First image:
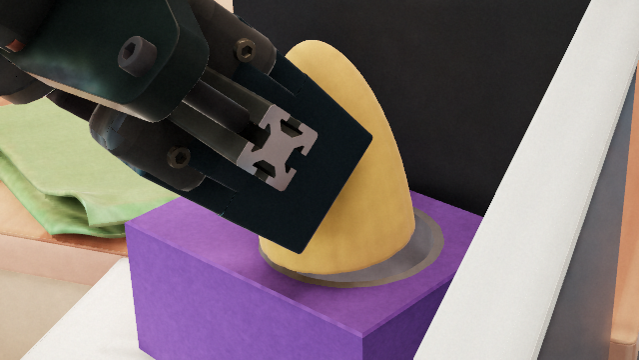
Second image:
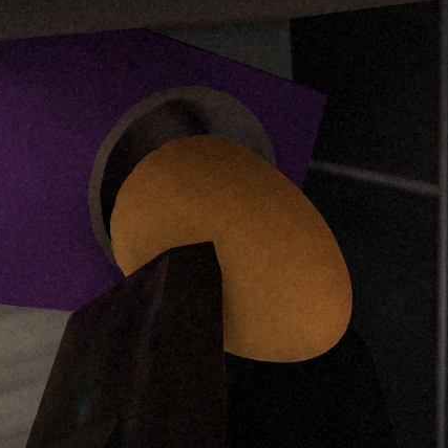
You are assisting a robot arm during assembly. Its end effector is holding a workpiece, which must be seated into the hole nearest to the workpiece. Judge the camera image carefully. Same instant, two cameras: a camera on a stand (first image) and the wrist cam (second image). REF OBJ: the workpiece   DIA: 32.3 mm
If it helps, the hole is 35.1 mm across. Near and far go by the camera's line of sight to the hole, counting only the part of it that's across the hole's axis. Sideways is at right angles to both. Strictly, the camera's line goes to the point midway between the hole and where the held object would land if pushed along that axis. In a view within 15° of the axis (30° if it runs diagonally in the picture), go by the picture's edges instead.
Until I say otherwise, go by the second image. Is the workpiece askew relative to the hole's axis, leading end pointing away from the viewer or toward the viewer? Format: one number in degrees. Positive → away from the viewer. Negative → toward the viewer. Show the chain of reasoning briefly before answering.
Leading end at [194, 221]
30 mm back along its center line: [277, 287]
If it were straight, that would be at [291, 268]
The difference has a component of 3.5 px toward the viewer
At about 5.62 px/mm, that's 3.5 / 5.62 = 0.6 mm
Its rear end leans asin(0.6 / 30) = 1° that way, so its leading end points away from the viewer
Answer: 1
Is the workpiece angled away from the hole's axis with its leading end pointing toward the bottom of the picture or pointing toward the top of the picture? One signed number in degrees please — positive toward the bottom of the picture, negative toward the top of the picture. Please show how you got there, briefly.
Leading end at [194, 221]
30 mm back along its center line: [277, 287]
If it were straight, that would be at [291, 268]
The difference has a component of 22.4 px toward the bottom of the picture
At about 7.13 px/mm, that's 22.4 / 7.13 = 3.1 mm
Its rear end leans asin(3.1 / 30) = 6° that way, so its leading end points toward the top of the picture
Answer: -6
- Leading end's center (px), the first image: [337, 232]
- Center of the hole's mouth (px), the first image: [350, 238]
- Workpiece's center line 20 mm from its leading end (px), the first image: [325, 147]
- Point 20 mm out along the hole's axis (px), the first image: [349, 153]
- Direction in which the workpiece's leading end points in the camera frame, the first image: [0.12, 0.87, 0.49]
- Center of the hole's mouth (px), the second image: [189, 191]
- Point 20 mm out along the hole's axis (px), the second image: [245, 214]
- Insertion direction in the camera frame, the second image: [-0.42, -0.19, 0.89]
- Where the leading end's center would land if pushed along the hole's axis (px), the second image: [185, 216]
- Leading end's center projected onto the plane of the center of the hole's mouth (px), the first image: [337, 247]
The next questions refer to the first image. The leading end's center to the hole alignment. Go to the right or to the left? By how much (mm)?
2.8 mm right
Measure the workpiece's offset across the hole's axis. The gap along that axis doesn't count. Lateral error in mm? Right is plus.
-2.8 mm
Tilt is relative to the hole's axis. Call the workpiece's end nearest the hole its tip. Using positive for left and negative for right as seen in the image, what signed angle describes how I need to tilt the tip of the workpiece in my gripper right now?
5°
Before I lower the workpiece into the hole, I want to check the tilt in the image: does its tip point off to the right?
Yes
